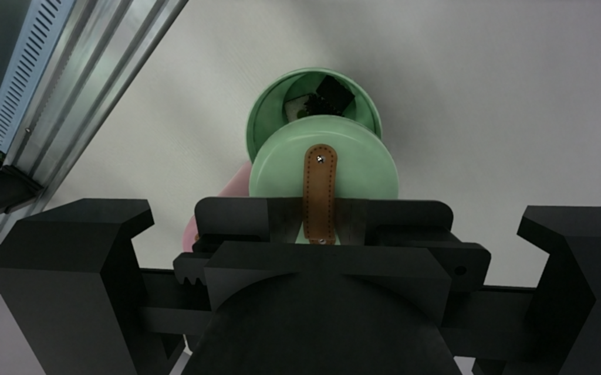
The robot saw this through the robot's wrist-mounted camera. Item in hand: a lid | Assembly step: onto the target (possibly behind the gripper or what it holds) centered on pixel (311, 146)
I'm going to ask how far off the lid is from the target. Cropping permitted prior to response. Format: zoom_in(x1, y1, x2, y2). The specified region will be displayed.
zoom_in(130, 0, 470, 340)
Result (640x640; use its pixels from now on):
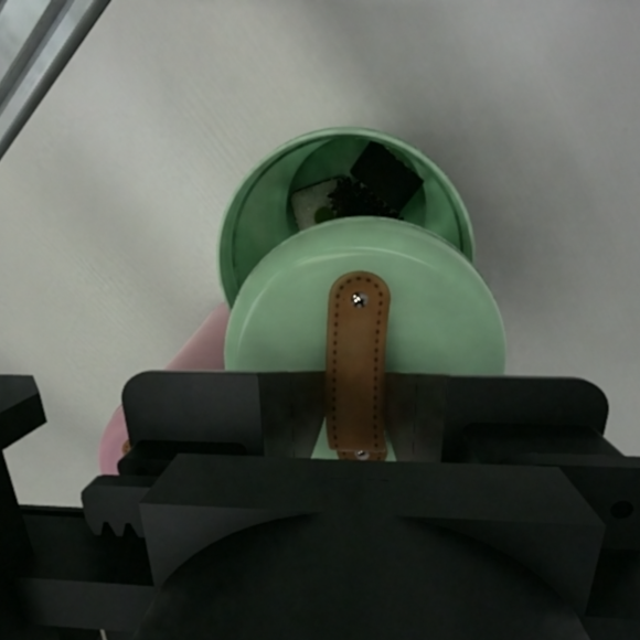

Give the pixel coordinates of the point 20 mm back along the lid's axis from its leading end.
[360, 378]

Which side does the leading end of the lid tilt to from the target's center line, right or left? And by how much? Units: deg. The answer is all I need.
1 degree left

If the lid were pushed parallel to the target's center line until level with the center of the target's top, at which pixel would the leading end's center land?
[361, 347]

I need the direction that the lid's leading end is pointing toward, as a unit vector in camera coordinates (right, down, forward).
[0.09, -0.43, 0.90]

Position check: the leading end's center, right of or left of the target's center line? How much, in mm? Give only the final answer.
11.4 mm right

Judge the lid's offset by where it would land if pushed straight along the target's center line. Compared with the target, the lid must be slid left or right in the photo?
Left

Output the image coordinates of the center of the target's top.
[341, 276]

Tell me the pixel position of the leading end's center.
[360, 355]

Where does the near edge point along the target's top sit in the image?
[355, 128]

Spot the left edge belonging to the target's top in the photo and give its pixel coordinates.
[215, 264]

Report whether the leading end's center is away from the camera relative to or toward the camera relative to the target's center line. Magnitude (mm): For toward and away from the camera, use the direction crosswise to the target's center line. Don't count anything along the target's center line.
31.3 mm away

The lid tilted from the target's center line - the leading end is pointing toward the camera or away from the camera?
Away

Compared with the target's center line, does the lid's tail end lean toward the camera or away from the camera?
Toward
